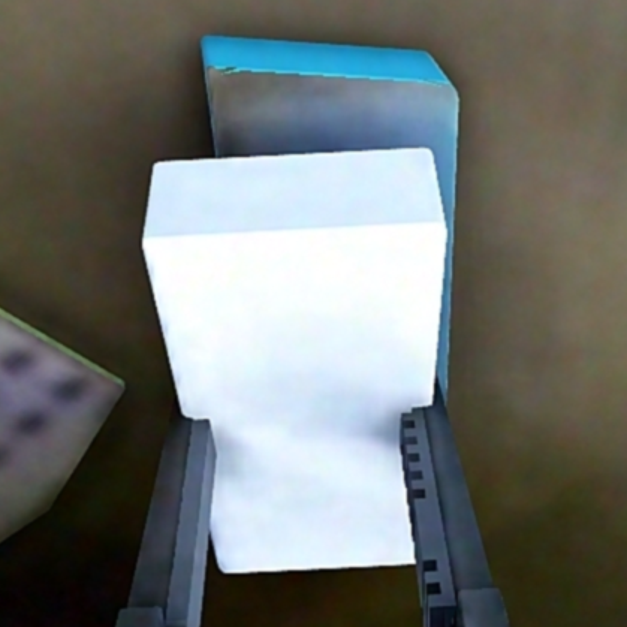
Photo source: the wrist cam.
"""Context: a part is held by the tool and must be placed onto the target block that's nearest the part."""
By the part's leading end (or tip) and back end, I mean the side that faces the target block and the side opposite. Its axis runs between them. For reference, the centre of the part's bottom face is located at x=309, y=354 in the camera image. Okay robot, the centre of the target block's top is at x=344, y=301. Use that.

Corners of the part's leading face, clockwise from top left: x=152, y=162, x=432, y=147, x=416, y=486, x=222, y=497
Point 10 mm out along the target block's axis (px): x=353, y=330
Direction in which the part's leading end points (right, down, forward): [-0.04, -0.66, 0.75]
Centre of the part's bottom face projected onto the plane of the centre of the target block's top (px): x=296, y=304
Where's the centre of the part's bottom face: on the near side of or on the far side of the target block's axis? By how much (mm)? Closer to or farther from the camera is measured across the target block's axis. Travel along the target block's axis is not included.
Near side, 3 mm
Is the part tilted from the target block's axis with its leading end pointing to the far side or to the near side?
Near side
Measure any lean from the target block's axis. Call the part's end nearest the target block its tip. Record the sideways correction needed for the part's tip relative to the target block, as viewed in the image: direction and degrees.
Left, 10°
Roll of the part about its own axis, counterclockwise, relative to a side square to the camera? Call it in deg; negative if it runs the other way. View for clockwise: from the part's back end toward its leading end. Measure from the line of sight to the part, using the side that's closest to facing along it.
2
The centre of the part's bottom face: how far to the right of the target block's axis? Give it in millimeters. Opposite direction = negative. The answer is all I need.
-10
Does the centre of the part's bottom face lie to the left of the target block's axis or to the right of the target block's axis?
Left
